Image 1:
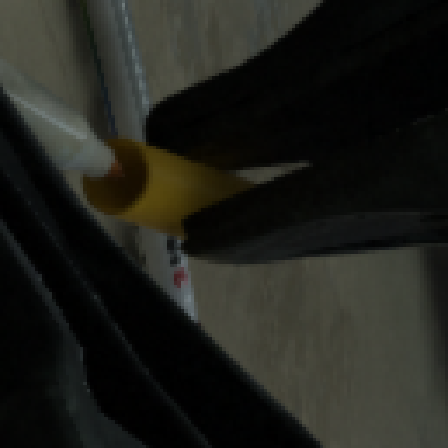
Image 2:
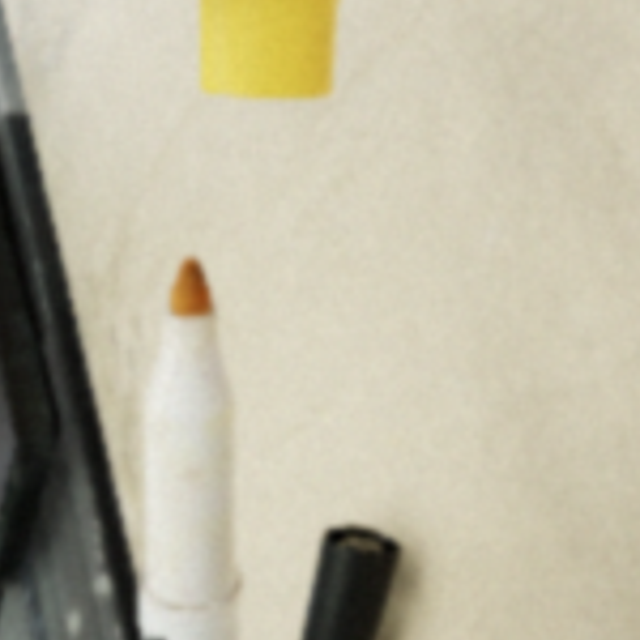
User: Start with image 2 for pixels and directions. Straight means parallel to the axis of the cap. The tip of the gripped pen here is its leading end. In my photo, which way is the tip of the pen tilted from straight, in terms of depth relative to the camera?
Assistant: Toward the camera
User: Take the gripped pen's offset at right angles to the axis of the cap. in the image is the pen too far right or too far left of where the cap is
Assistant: too far left
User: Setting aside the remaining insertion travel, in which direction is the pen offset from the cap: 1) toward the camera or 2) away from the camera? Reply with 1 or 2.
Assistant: 1
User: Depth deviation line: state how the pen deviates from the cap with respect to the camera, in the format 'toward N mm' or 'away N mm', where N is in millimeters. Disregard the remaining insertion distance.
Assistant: toward 5.6 mm
